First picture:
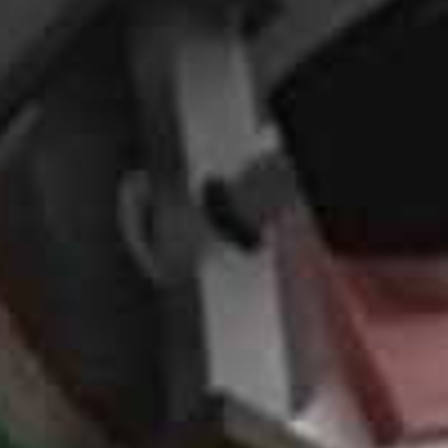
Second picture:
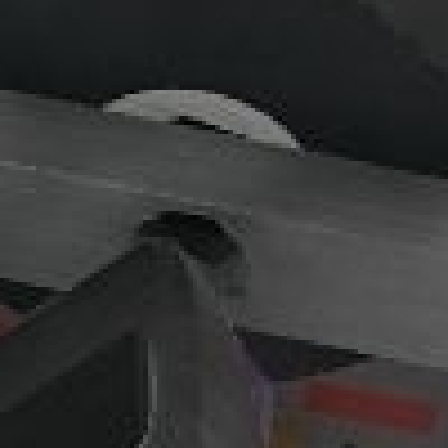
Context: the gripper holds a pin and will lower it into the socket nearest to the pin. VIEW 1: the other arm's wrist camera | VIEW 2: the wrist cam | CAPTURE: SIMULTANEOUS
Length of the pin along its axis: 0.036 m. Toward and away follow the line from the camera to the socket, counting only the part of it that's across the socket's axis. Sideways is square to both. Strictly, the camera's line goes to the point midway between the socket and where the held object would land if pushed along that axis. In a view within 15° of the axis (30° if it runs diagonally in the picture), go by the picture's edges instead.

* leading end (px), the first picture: (243, 206)
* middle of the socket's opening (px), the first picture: (231, 214)
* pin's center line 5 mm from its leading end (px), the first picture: (269, 190)
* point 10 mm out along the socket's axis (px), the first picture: (276, 173)
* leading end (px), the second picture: (181, 279)
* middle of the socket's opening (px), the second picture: (183, 261)
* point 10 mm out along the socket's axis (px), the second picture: (162, 348)
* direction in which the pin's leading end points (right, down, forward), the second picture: [0.09, -0.66, 0.75]
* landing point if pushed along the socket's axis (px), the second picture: (185, 259)
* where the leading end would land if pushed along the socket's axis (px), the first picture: (233, 215)

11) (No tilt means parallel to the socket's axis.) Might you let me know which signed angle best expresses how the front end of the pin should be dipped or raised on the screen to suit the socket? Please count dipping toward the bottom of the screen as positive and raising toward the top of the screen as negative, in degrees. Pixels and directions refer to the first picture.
+8°

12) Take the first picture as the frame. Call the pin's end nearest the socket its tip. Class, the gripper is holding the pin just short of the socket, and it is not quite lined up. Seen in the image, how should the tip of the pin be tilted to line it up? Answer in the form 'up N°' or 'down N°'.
down 8°
